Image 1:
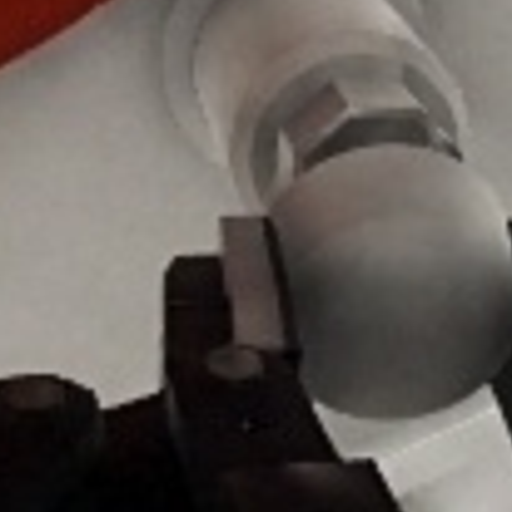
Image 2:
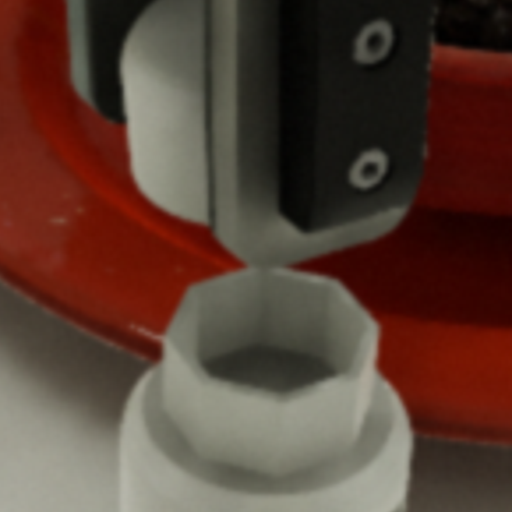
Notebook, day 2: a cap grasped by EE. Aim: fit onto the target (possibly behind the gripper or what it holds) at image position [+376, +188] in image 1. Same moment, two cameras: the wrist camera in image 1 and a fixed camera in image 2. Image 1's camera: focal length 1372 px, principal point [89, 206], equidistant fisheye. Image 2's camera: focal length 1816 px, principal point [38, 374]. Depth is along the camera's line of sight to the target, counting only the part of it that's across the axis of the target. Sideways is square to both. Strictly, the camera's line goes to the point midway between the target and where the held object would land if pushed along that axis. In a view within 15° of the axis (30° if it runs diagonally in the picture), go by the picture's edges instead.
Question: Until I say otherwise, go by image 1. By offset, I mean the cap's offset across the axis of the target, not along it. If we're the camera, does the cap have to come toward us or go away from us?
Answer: away from us
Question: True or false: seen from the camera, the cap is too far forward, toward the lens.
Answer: True
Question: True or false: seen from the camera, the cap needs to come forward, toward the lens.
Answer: False
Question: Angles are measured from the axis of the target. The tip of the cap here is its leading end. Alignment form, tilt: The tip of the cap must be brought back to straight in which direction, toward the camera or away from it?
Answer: The tip must be brought back 6° away from the camera.
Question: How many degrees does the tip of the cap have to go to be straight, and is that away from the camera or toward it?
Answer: 6°, away from the camera
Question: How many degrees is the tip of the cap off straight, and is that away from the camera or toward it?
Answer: 6°, toward the camera
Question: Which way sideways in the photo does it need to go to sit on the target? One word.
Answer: right
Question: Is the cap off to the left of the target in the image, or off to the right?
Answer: It's off to the left.
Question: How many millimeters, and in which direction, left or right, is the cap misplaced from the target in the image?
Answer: 4 mm, left
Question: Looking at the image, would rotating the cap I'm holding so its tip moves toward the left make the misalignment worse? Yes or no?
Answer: No
